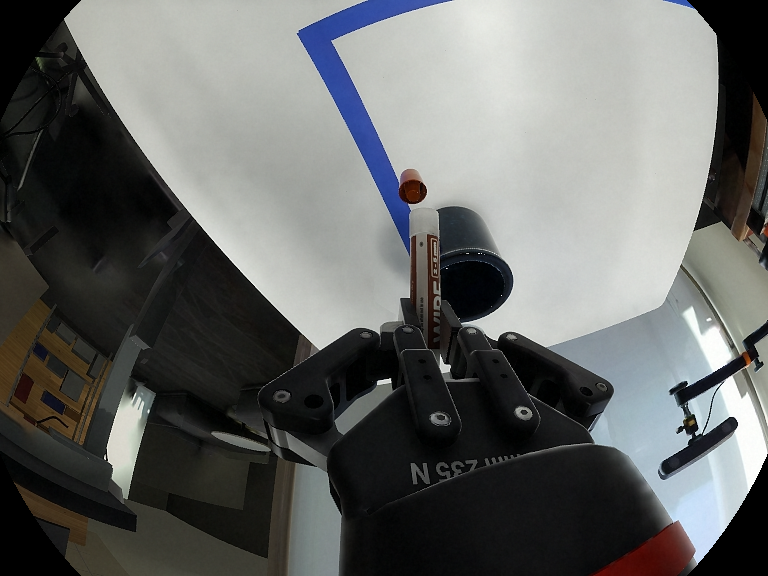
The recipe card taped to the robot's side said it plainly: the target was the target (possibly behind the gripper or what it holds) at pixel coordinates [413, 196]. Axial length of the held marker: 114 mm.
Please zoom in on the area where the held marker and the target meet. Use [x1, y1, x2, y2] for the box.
[380, 170, 480, 270]
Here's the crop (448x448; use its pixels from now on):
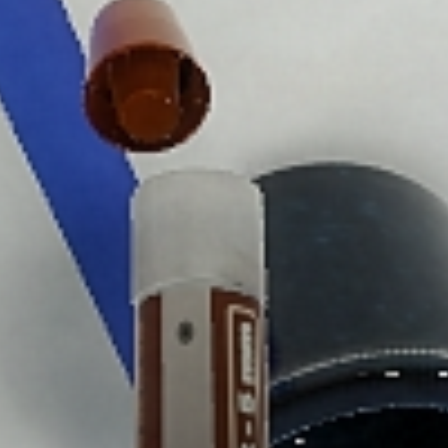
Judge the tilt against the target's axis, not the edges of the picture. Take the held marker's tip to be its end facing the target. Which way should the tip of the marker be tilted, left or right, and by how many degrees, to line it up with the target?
Left, 7 degrees
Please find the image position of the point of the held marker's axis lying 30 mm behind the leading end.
(201, 403)
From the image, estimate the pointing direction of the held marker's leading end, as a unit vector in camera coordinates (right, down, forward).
[0.02, -0.98, 0.19]
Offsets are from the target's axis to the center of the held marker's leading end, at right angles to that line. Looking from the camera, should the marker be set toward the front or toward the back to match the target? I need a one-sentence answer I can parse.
It should be set toward the front.
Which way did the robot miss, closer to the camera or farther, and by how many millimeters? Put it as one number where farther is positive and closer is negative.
+7.2 mm
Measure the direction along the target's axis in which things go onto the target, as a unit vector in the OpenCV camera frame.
[0.01, -0.73, 0.69]
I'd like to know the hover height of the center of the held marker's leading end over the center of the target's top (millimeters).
11.3 mm
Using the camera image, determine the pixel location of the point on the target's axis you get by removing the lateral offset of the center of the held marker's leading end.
(155, 157)
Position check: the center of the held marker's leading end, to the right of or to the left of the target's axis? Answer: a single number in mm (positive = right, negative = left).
+4.6
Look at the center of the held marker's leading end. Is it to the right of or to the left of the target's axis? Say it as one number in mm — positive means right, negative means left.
+4.6
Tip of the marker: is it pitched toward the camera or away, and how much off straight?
Toward, 32°
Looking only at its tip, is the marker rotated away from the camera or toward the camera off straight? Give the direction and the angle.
Toward the camera, 32°
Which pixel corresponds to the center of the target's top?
(149, 117)
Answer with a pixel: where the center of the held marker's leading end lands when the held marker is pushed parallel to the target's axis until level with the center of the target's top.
(188, 155)
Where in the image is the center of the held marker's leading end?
(196, 196)
